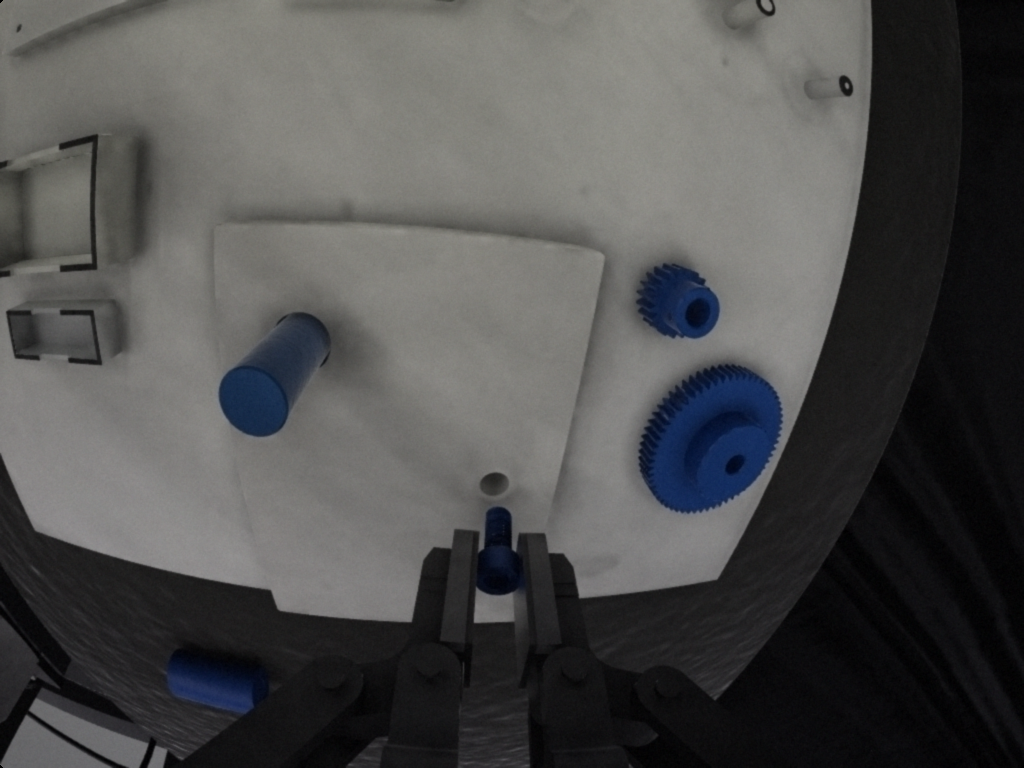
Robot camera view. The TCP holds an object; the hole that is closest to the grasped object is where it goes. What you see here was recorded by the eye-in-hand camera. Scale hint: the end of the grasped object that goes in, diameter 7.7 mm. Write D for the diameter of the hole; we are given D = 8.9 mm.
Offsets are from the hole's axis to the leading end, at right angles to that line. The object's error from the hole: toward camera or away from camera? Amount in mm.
Away from camera, 5 mm.
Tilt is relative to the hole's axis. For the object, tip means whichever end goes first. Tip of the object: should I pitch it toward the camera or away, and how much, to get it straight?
Toward, 2°
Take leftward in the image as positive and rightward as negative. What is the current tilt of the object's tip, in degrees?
-8°
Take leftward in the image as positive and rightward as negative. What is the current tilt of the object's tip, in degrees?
-8°
